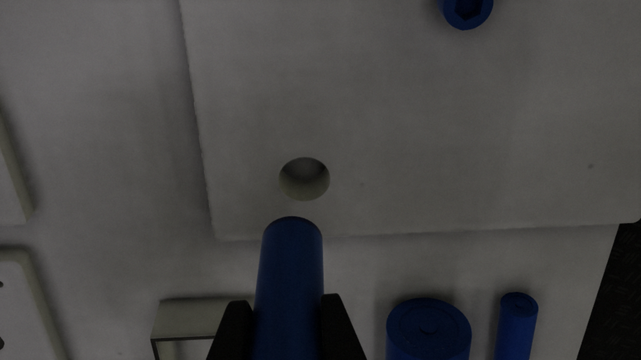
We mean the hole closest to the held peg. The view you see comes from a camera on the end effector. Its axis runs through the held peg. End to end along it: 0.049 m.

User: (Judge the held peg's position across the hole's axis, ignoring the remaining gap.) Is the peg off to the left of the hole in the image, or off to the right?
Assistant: It's off to the left.

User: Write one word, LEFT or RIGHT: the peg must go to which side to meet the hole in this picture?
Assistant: RIGHT

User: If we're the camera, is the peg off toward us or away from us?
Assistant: toward us

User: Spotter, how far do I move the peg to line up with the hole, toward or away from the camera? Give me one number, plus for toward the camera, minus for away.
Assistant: -5.0 mm

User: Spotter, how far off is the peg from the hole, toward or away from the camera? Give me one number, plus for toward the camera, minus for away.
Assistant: +5.0 mm

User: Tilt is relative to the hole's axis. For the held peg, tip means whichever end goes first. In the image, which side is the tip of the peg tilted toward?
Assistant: Right

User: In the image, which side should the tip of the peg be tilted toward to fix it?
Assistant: Left

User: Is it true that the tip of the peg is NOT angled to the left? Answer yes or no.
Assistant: yes
